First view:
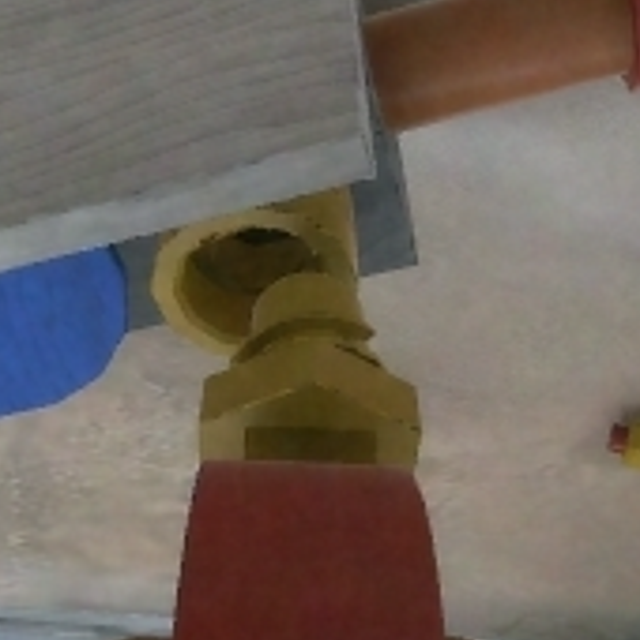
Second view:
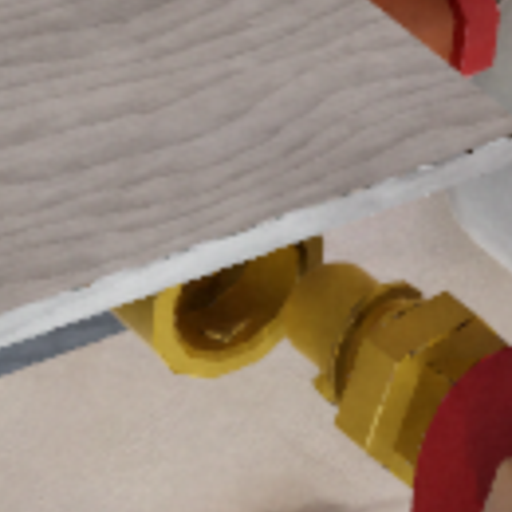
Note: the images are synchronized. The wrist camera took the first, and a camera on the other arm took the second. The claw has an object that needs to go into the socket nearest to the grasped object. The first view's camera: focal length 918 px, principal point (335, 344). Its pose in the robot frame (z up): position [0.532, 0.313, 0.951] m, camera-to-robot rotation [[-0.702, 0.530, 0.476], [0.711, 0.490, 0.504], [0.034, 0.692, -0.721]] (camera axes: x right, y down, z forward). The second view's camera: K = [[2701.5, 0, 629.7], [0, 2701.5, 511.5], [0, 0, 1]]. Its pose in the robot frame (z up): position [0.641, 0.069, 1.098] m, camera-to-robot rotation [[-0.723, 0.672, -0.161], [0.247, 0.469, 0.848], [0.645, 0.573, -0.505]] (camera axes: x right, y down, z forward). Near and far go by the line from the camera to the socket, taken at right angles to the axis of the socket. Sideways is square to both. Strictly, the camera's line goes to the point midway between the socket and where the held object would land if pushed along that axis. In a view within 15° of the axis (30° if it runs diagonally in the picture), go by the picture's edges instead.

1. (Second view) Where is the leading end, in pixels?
(320, 301)

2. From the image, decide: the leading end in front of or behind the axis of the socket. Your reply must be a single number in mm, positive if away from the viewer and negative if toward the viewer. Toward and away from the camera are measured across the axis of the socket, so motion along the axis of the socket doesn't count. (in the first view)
-3.2

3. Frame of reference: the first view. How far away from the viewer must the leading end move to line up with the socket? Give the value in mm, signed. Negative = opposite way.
+3.2

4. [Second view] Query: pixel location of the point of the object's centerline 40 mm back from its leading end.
(495, 445)

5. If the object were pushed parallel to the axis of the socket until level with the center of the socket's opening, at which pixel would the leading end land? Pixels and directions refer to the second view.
(287, 272)

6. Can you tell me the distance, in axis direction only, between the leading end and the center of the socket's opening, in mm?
7.9 mm

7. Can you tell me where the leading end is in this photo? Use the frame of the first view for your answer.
(308, 310)

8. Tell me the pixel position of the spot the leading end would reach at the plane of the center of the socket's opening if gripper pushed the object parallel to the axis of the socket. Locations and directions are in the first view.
(307, 273)

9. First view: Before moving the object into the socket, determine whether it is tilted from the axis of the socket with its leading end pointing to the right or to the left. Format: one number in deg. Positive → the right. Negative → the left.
+1.0

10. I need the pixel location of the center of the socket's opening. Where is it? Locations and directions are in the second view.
(240, 293)

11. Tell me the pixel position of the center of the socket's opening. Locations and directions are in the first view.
(254, 290)

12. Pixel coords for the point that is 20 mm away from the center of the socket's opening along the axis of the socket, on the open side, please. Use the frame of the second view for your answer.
(323, 369)

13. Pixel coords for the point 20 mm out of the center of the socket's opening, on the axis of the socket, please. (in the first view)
(250, 391)

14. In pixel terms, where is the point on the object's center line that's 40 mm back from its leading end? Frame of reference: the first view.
(307, 552)

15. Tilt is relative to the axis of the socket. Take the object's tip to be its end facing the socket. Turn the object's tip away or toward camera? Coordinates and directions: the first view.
toward

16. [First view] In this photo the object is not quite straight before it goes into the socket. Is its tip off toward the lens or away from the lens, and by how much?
Away from the lens, 3.3°

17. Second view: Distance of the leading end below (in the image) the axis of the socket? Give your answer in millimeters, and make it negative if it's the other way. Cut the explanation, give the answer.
-6.8

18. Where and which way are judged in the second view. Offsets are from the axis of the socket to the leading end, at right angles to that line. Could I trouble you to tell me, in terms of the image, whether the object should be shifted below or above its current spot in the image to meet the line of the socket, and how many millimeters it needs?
Below, 6.8 mm

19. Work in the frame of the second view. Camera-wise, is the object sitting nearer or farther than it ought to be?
farther
